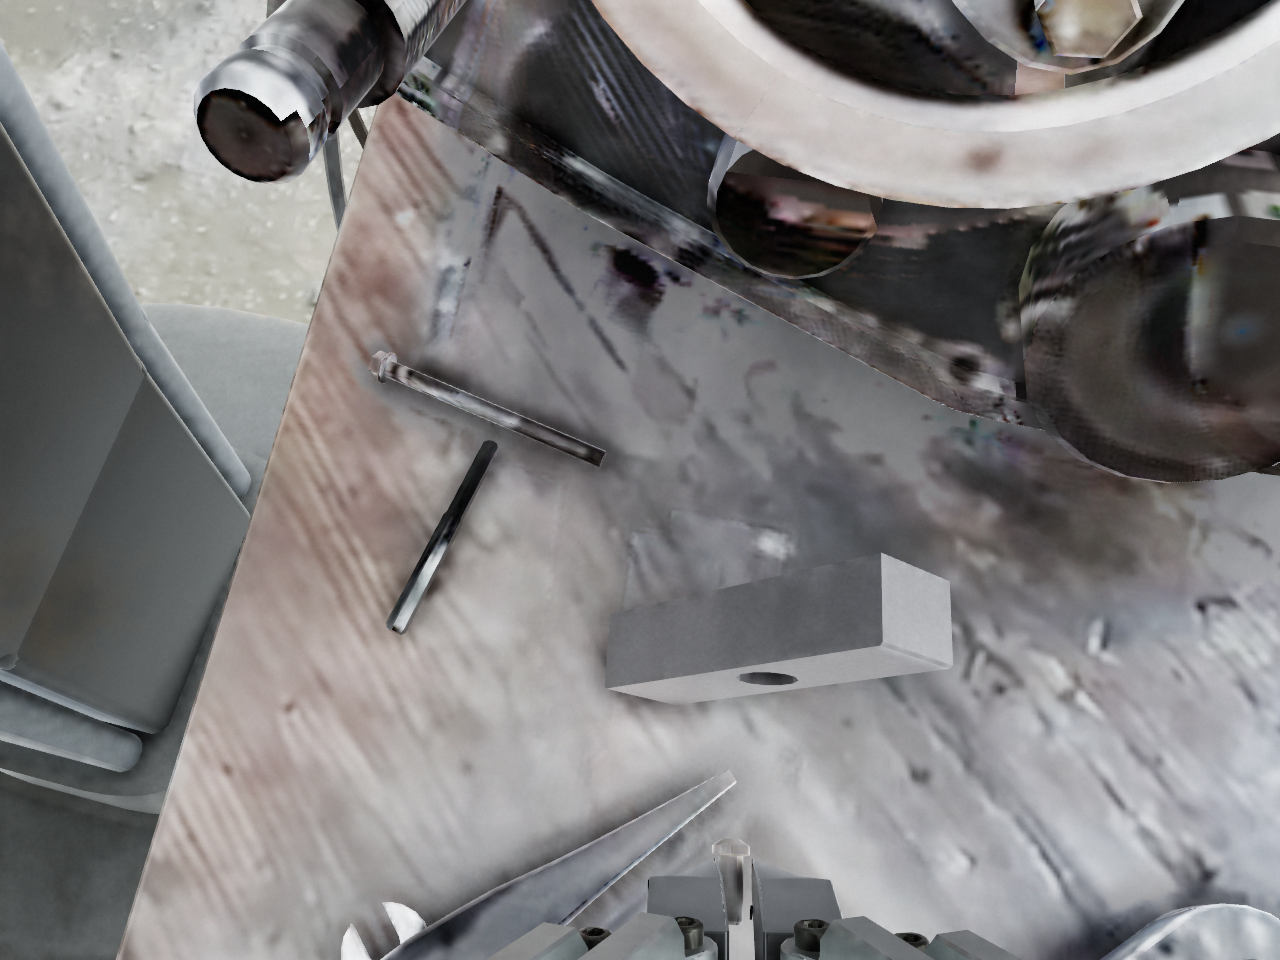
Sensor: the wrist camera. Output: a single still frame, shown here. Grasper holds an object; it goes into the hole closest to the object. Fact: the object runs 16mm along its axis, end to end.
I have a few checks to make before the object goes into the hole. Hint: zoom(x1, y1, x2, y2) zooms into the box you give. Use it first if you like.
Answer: zoom(510, 500, 950, 940)
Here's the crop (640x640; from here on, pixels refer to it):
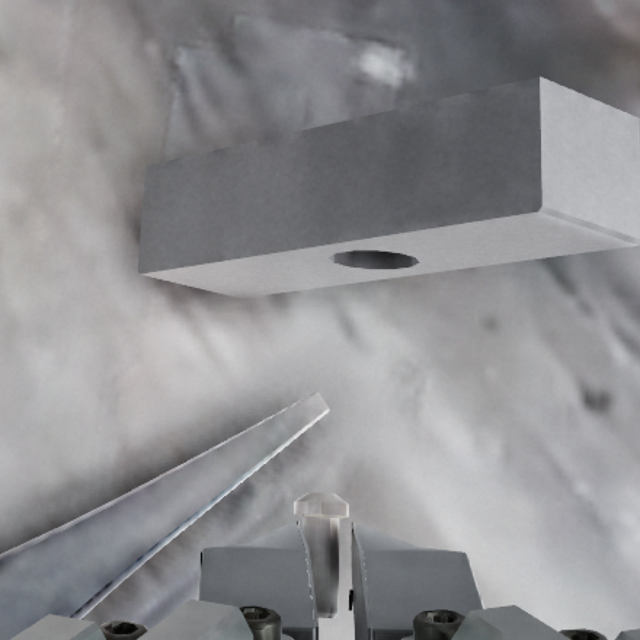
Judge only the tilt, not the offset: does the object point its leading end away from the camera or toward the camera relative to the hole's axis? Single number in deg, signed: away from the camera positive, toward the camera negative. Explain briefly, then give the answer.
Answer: If it were straight, the object would be seen about 86° from end-on
It's seen about 87° from end-on
Its tail end leans 87 - 86 = 1° away from the camera, so its leading end points toward the camera
So: -1
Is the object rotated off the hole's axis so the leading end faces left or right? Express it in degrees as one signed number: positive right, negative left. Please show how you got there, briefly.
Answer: Leading end at (321, 493)
10 mm back along its center line: (320, 571)
If it were straight, that would be at (318, 570)
The difference has a component of 1.8 px right
At about 7.44 px/mm, that's 1.8 / 7.44 = 0.2 mm
Its tail end leans asin(0.2 / 10) = 1° that way, so its leading end points left
So: -1
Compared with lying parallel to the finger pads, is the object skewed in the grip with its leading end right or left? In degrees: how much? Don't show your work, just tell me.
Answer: 1° right
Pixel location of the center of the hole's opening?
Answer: (374, 260)
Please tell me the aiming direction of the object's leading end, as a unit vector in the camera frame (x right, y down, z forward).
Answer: [0.04, -0.93, 0.36]
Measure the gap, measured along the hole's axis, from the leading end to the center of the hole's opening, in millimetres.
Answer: 33.1
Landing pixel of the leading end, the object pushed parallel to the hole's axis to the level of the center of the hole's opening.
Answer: (328, 254)
